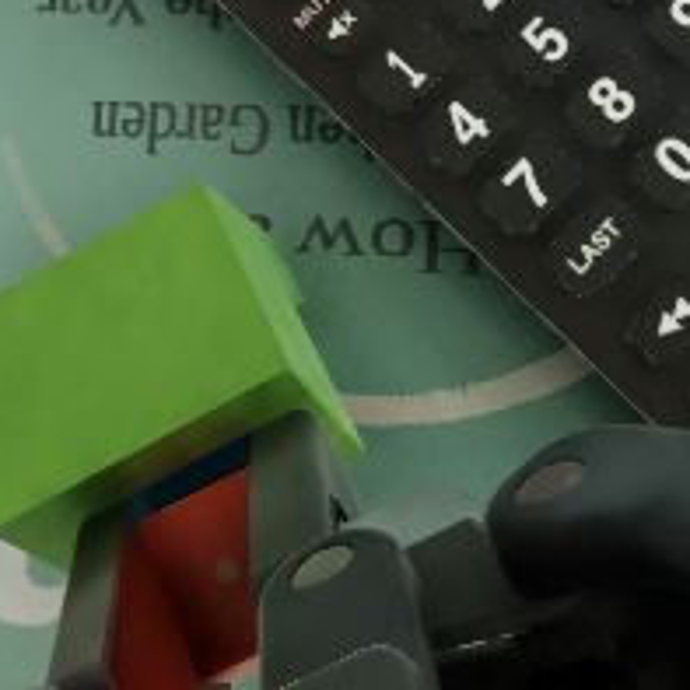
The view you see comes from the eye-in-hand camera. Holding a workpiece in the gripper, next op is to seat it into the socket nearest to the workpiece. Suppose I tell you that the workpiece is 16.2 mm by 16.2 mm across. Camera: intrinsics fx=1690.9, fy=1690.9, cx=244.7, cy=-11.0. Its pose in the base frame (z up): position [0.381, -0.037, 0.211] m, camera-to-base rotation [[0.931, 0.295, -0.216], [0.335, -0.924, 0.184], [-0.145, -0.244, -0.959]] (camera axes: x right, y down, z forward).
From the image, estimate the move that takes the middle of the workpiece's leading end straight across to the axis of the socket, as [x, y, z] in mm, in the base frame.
[0.4, -2.7, -7.2]

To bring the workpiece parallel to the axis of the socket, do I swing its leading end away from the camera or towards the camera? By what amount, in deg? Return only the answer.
away, 8 degrees

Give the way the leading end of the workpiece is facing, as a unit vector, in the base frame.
[-0.71, 0.69, -0.16]

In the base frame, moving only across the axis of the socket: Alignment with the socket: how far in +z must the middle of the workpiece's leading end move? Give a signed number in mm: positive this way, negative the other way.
-7.2

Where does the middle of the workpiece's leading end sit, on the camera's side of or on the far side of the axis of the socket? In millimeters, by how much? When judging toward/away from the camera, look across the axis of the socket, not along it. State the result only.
camera's side, 7.7 mm

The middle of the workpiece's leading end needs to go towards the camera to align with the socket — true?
no

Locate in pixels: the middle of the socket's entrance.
(205, 489)

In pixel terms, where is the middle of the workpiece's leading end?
(213, 499)

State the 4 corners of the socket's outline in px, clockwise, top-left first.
(101, 512), (258, 426), (302, 468), (157, 547)

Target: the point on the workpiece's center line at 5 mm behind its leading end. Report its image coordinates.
(232, 545)

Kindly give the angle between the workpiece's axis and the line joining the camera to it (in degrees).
79 degrees

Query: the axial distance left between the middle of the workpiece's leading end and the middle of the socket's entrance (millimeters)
3.8 mm

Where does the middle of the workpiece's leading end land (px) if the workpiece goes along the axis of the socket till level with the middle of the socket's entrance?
(198, 465)

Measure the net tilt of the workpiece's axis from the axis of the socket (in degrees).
8 degrees
